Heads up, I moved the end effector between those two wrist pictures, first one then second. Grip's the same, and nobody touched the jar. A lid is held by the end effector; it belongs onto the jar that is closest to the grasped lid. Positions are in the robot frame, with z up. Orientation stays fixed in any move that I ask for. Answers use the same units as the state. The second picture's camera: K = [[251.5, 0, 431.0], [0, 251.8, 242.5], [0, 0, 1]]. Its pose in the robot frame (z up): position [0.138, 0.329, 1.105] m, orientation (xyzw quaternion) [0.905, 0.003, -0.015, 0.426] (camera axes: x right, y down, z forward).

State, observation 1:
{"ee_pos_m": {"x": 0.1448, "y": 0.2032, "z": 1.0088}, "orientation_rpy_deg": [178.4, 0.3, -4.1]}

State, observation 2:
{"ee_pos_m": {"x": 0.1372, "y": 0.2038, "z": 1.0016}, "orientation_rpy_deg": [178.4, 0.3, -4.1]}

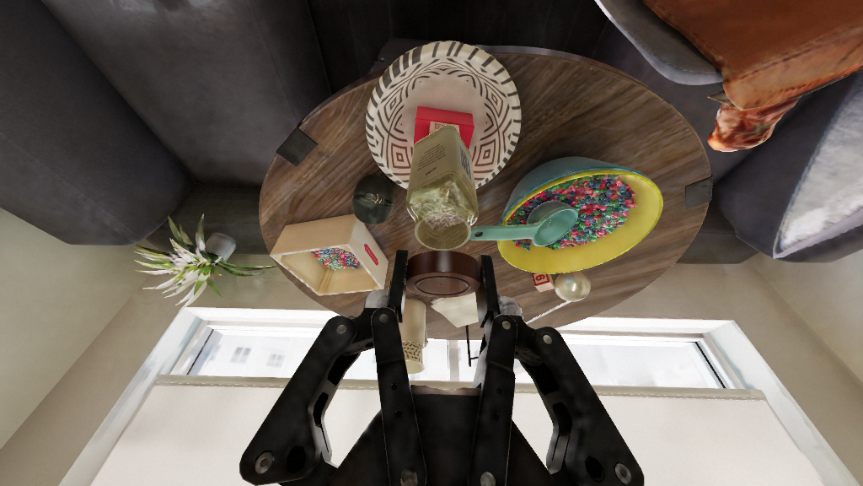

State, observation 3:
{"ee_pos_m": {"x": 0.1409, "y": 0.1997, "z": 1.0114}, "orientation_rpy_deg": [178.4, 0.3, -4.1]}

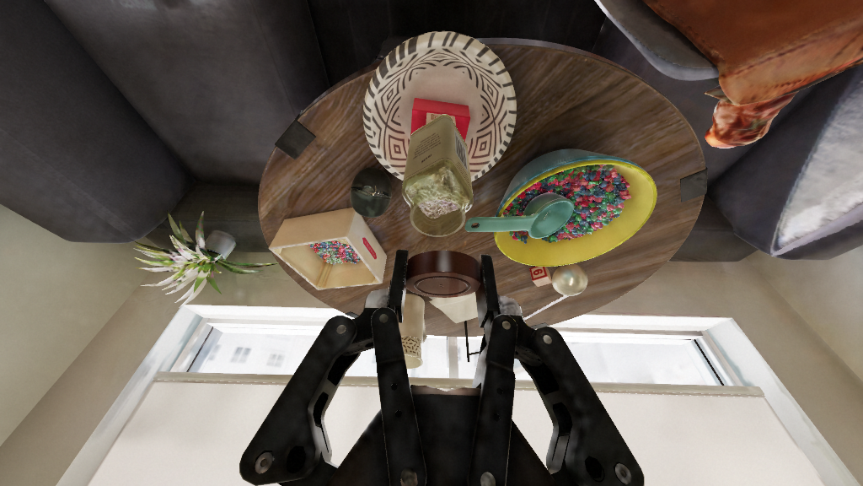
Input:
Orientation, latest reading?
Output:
[178.4, 0.3, -4.1]

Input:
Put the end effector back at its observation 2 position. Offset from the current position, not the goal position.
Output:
{"x": -0.0037, "y": 0.0041, "z": -0.0098}
